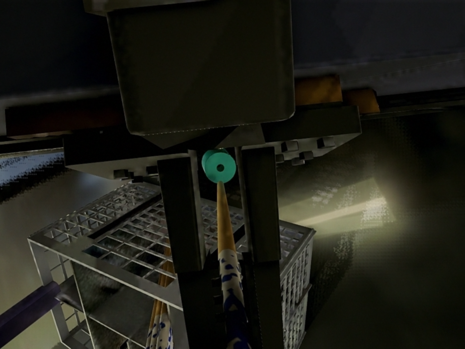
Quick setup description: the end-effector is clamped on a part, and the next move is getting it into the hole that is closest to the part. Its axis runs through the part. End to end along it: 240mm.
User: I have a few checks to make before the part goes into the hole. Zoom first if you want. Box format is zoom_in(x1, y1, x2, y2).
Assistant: zoom_in(170, 120, 270, 220)
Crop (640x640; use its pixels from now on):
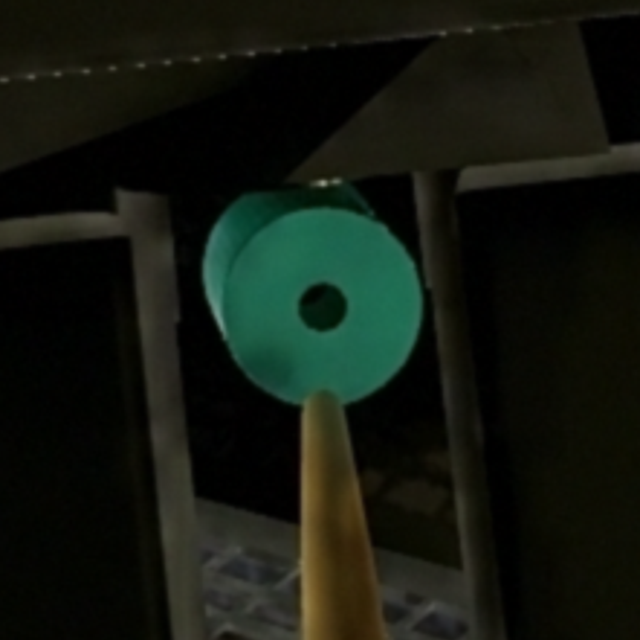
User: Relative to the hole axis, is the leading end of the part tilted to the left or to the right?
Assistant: right
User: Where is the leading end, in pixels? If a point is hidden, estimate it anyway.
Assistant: [322, 408]
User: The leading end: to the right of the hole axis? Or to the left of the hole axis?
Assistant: left
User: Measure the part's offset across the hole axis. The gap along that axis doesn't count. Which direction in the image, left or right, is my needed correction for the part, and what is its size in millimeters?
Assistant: Right, 1.7 mm
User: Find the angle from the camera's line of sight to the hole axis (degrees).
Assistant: 11
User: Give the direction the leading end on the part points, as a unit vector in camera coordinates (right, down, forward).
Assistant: [-0.05, -0.17, 0.98]
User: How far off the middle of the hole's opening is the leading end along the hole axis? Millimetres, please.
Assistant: Unclear when looking along the axis: about 0 to 30 mm. A look from the side would help.
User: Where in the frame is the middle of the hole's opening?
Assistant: [322, 307]
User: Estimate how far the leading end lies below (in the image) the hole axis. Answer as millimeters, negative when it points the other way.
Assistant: +9.6
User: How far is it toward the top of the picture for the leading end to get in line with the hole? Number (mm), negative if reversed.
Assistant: +9.6
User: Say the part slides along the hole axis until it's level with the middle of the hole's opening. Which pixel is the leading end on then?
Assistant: [309, 386]
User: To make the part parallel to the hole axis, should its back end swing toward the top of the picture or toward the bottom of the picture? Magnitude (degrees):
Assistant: 0 degrees
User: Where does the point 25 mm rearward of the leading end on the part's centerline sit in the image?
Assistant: [326, 452]
